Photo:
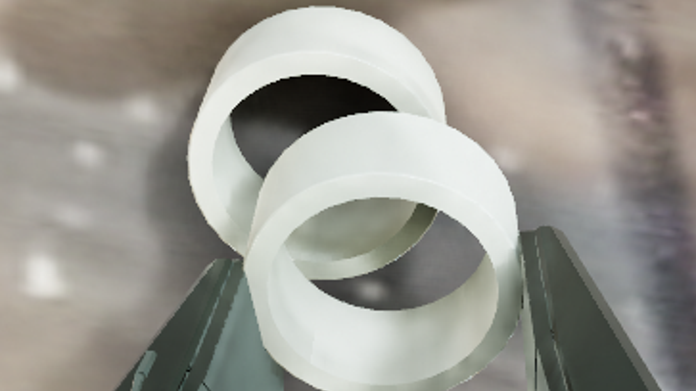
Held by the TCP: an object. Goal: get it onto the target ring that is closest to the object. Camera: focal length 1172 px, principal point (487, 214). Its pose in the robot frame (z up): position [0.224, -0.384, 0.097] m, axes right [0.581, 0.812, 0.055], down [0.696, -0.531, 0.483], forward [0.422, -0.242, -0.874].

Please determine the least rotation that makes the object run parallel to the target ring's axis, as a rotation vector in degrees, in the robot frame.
[-2, -2, 0]
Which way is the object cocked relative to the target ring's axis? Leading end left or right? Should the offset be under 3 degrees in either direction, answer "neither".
neither
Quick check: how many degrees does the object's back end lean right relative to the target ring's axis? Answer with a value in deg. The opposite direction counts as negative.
0
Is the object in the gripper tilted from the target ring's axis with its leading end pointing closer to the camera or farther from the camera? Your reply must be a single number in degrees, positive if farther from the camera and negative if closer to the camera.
-3
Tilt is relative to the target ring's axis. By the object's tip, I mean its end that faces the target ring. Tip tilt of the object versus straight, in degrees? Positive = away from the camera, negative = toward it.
-3°
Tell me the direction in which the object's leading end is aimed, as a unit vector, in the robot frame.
[-0.03, 0.04, -1.00]
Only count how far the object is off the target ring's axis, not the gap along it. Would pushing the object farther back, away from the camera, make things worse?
Yes
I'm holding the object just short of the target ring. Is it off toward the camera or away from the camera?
It's off away from the camera.
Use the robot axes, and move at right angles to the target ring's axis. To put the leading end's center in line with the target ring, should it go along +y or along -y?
-y
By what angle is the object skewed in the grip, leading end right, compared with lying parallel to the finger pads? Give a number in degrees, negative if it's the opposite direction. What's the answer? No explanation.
0
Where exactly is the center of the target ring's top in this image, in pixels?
(318, 172)
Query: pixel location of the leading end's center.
(387, 226)
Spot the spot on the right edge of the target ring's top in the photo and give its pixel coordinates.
(448, 185)
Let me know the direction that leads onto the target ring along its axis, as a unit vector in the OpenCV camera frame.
[-0.05, -0.48, 0.87]
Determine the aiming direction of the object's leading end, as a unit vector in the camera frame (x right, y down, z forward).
[-0.04, -0.53, 0.85]
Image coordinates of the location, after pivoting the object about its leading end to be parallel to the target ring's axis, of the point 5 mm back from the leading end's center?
(385, 257)
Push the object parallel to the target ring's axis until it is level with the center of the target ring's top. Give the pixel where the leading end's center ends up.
(387, 211)
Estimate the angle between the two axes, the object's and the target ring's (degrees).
3 degrees
